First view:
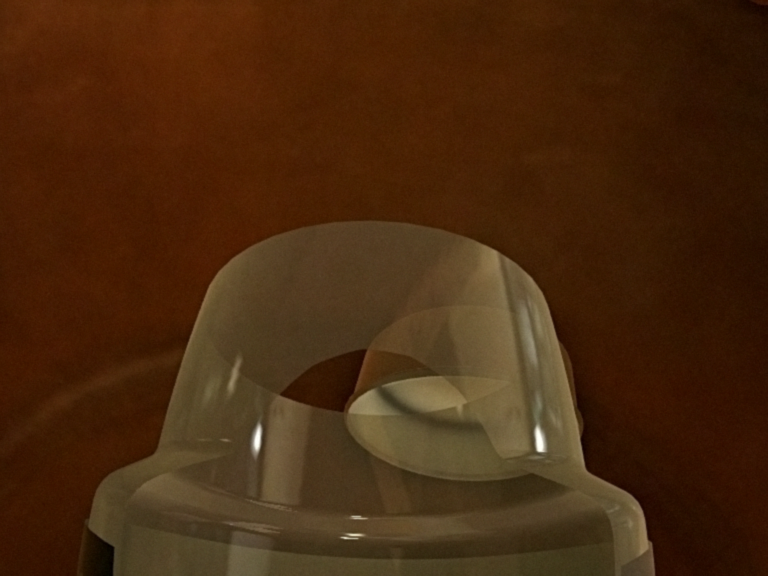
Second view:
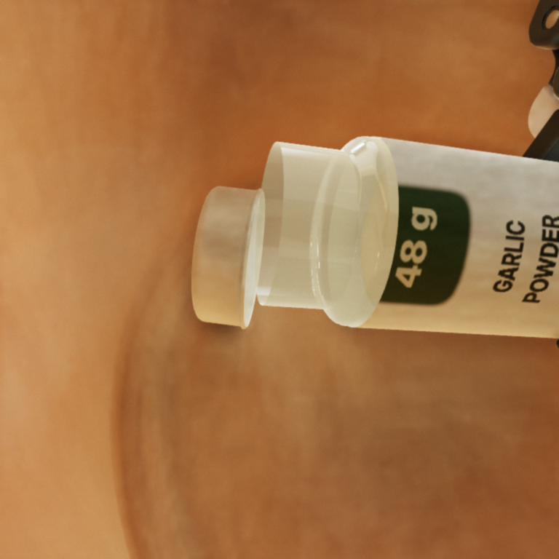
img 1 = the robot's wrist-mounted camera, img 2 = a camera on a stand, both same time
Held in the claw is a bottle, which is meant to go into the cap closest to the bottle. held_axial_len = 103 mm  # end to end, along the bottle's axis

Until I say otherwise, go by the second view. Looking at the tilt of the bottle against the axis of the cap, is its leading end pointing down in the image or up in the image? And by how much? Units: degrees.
down, 2°
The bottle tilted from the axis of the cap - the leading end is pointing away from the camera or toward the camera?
toward
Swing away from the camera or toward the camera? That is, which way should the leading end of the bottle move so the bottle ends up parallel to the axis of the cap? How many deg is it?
away, 13°
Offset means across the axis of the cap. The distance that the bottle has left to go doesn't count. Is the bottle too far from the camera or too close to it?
Too close to the camera, by 28 mm.
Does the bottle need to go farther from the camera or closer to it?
Farther from the camera, by 28 mm.
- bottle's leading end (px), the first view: (374,356)
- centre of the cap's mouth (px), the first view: (461,440)
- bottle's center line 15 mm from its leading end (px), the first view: (369,503)
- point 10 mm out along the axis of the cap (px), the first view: (454,496)
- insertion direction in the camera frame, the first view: [0.20, -0.66, 0.73]
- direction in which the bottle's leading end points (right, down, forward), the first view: [0.02, -0.77, 0.64]
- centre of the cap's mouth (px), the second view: (254,259)
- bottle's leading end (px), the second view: (266,225)
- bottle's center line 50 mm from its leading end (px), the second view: (468,244)
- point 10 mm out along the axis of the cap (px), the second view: (288,263)
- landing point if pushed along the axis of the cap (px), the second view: (245,222)
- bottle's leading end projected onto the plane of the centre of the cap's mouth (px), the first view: (384,322)
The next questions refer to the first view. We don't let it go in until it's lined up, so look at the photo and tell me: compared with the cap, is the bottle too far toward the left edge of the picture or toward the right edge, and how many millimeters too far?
Toward the left edge, 13 mm
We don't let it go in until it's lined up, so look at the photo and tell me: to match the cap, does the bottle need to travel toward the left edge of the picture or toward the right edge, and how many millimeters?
Toward the right edge, 13 mm
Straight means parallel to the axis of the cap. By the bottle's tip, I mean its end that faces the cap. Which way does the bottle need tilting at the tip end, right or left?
Right
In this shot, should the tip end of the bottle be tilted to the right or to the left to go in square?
It should be tilted to the right.
